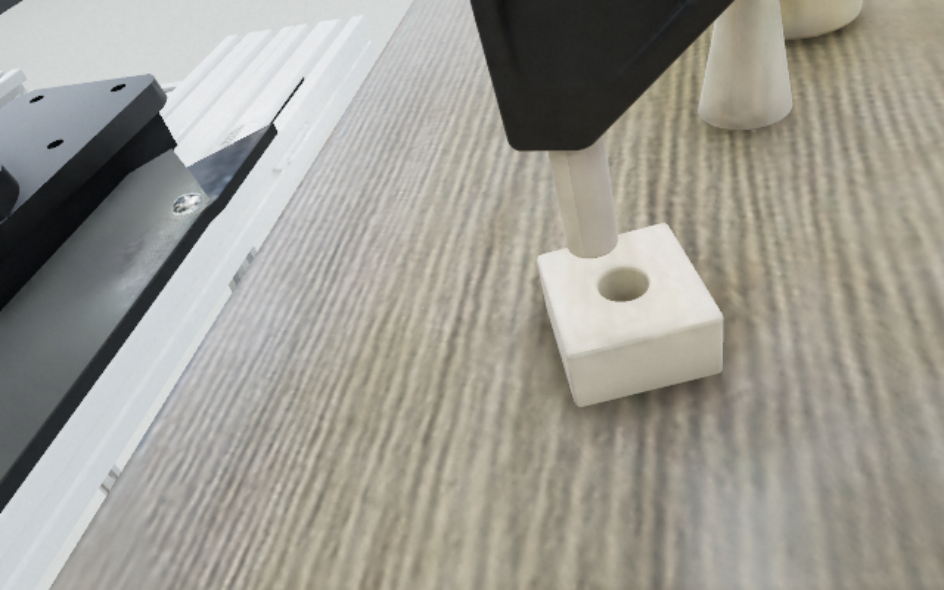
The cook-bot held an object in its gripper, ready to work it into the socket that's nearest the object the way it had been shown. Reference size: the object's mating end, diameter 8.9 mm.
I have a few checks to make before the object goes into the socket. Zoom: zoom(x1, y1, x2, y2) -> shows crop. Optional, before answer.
zoom(460, 180, 770, 490)
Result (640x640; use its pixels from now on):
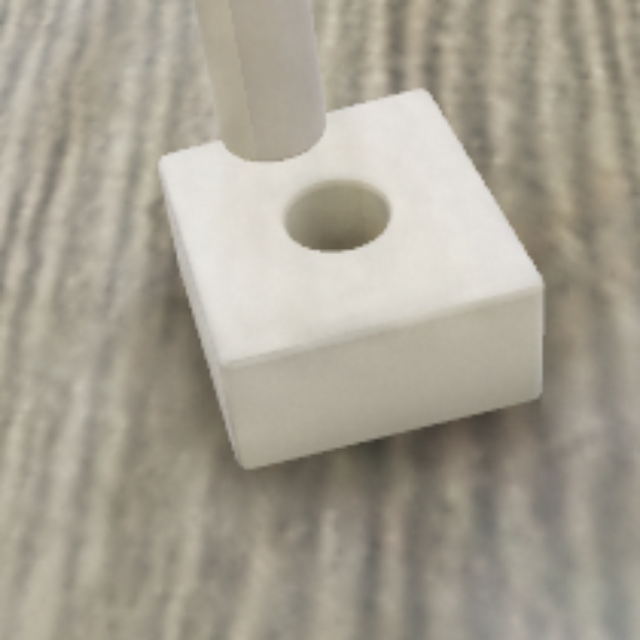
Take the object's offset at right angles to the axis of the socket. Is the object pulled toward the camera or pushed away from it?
pulled
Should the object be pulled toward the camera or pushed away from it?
pushed
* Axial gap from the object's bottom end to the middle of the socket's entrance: 16.4 mm
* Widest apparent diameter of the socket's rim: 108 px
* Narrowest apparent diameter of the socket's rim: 70 px
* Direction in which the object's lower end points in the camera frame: [0.23, 0.74, 0.63]
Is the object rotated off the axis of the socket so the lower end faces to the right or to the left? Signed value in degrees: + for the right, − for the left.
1
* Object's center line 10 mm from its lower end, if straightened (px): (259, 34)
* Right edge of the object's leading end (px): (327, 125)
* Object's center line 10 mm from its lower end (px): (258, 32)
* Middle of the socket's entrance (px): (336, 212)
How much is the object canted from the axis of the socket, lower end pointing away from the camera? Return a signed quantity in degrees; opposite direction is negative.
-1
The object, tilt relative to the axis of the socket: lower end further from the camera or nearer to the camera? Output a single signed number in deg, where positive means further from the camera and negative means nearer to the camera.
-1
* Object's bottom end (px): (273, 132)
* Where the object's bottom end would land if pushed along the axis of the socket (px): (293, 273)
